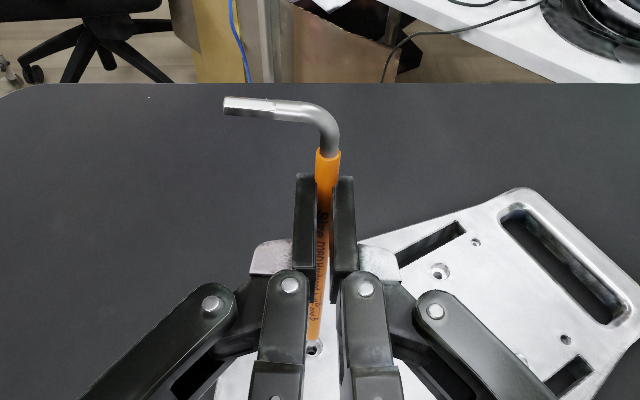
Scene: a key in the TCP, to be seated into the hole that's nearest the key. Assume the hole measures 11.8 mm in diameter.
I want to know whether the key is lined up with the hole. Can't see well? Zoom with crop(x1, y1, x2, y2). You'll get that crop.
crop(260, 300, 360, 400)
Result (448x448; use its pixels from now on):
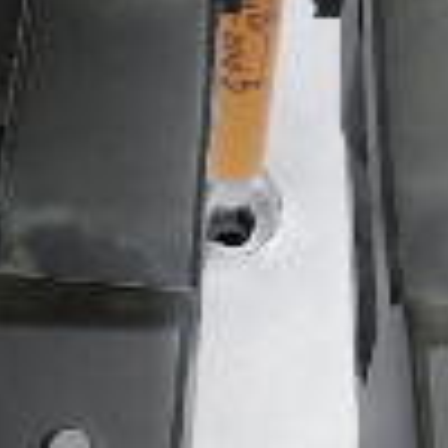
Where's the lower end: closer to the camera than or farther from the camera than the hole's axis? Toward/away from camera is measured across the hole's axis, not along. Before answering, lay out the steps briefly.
Lower end at [230, 191], hole at [232, 207]
Gap along the axis ≈ 21.0 mm
Pushed straight in, it lands at [226, 245]
Its miss has a component of 38.0 px closer to the camera
Scale that way ≈ 7.63 px/mm
Offset = 38.0 / 7.63 = 5.0 mm
=> closer
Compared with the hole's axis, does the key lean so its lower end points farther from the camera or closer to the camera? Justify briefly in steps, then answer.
If it were straight, the key would be seen about 19° from end-on
It's seen about 24° from end-on
Its rear end leans 24 - 19 = 5° farther from the camera, so its lower end points closer to the camera
=> closer
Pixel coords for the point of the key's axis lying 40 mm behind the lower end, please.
[243, 35]
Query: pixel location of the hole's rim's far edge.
[236, 163]
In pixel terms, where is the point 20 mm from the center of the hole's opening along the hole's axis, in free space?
[236, 154]
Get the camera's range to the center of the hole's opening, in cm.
27.6 cm
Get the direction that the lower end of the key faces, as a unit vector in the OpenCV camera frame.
[-0.05, 0.66, 0.75]
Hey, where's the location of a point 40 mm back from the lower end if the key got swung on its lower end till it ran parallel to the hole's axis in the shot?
[239, 65]
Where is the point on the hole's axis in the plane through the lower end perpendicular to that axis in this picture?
[237, 151]
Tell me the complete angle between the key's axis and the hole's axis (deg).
5°
